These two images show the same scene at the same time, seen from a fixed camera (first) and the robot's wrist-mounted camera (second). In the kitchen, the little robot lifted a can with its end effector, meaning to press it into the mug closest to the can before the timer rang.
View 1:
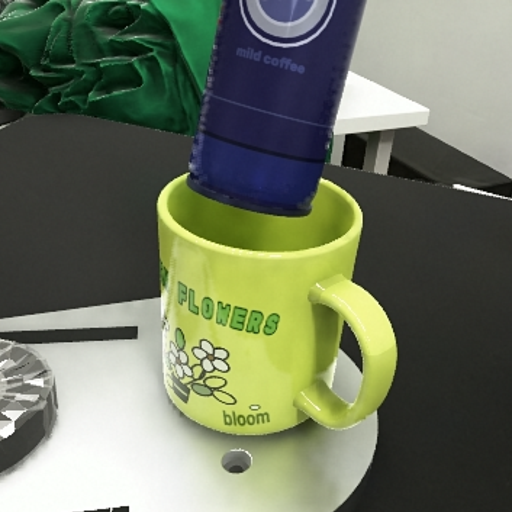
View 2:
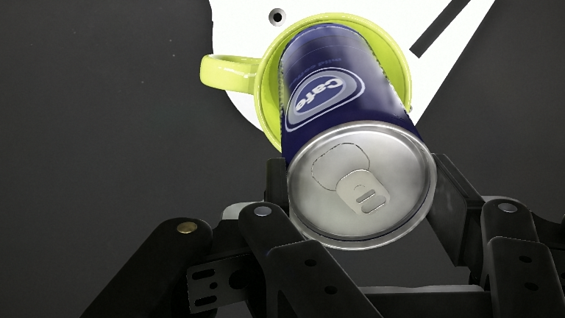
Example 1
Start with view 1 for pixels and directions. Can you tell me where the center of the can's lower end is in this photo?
[249, 196]
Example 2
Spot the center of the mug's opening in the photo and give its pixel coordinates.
[263, 203]
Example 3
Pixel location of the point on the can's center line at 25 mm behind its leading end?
[264, 134]
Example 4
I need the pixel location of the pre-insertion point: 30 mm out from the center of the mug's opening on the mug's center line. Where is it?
[268, 135]
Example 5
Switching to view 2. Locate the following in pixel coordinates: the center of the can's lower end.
[326, 70]
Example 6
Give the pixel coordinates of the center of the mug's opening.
[332, 95]
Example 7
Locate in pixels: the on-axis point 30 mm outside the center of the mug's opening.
[338, 103]
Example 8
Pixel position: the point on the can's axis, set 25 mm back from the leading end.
[331, 90]
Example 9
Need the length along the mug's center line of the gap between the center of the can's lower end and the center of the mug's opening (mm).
8.6
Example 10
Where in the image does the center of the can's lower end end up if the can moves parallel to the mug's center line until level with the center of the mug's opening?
[325, 69]
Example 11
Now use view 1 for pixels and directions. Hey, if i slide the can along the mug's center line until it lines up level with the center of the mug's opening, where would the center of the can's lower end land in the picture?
[248, 216]
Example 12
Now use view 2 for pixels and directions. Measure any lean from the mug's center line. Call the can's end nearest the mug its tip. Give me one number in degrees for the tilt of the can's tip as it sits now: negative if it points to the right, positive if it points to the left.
+3°
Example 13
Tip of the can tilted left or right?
Left
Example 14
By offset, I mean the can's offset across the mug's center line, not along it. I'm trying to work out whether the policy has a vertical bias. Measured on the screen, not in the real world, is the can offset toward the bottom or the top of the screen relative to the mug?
Top
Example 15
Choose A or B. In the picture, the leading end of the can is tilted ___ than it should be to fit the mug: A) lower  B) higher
B
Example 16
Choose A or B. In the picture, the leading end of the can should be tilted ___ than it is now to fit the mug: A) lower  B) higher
A
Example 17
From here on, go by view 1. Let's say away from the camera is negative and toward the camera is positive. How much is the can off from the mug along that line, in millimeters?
+13.1 mm
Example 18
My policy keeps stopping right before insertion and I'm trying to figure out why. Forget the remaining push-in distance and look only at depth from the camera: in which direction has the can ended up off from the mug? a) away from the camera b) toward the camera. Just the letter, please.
b
